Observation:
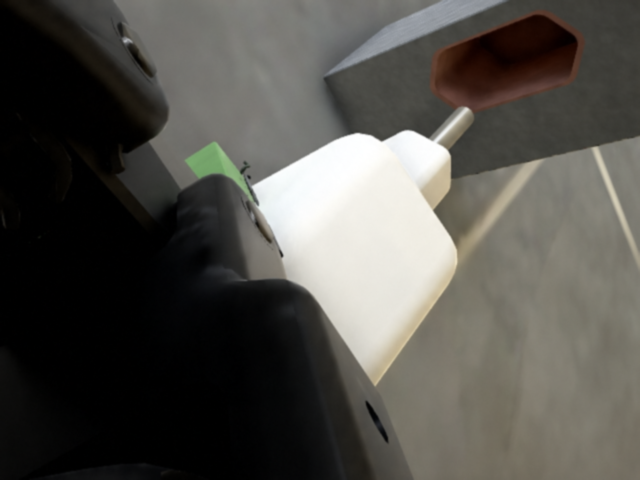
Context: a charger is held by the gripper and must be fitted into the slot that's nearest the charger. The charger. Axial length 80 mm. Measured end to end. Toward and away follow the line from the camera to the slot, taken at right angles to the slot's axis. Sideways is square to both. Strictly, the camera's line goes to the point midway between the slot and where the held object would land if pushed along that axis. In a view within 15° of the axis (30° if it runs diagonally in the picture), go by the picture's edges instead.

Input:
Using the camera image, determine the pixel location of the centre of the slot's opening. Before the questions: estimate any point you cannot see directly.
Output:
(500, 66)
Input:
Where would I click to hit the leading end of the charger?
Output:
(428, 133)
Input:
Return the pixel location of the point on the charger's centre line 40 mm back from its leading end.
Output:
(314, 253)
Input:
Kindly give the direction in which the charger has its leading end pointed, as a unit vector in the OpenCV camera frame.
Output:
[0.54, -0.56, 0.62]
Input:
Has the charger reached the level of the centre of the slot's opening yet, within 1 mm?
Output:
No
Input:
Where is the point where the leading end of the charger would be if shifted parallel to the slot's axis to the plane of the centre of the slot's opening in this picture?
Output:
(478, 79)
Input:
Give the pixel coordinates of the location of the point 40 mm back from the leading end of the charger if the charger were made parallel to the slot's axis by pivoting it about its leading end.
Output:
(317, 254)
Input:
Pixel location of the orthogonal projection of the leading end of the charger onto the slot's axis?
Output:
(451, 120)
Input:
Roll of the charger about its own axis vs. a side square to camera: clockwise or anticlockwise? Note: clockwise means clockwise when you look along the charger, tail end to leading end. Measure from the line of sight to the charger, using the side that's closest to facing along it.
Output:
Clockwise
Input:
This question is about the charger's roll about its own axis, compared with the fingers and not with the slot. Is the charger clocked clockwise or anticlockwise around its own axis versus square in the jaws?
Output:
Anticlockwise
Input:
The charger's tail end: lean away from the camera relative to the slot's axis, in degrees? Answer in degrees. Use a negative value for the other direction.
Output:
0
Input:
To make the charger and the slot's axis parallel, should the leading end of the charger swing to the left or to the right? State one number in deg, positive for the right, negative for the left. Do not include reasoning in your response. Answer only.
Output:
-1
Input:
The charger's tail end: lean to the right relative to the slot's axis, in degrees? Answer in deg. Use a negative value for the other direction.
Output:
-1
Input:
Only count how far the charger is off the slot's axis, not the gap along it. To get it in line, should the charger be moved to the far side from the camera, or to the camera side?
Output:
To the camera side, 6.0 mm.
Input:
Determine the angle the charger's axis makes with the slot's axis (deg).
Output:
1 degree
